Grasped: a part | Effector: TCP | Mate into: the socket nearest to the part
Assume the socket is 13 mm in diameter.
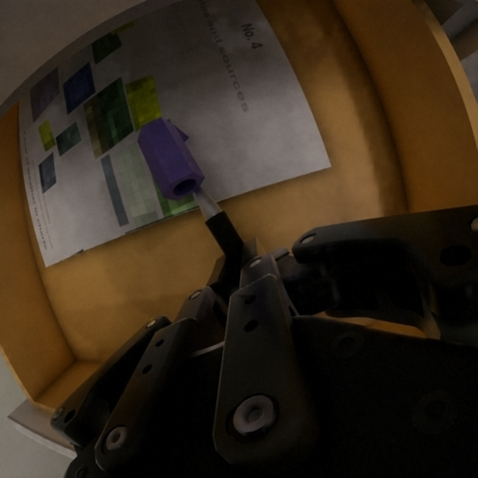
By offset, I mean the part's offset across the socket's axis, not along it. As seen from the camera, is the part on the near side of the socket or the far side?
far
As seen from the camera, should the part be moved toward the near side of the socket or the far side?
near
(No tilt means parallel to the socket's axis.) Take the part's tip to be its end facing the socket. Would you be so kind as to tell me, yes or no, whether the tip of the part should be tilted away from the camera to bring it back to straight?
Yes
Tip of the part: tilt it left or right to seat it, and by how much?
Right by 2°
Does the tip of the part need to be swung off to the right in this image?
Yes.
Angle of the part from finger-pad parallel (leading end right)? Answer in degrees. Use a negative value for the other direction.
-1
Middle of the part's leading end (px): (197, 188)
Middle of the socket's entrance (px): (184, 187)
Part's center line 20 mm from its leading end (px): (217, 221)
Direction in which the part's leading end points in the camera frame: [-0.52, -0.85, -0.05]
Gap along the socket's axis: 1.3 mm
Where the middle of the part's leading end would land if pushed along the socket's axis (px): (196, 186)
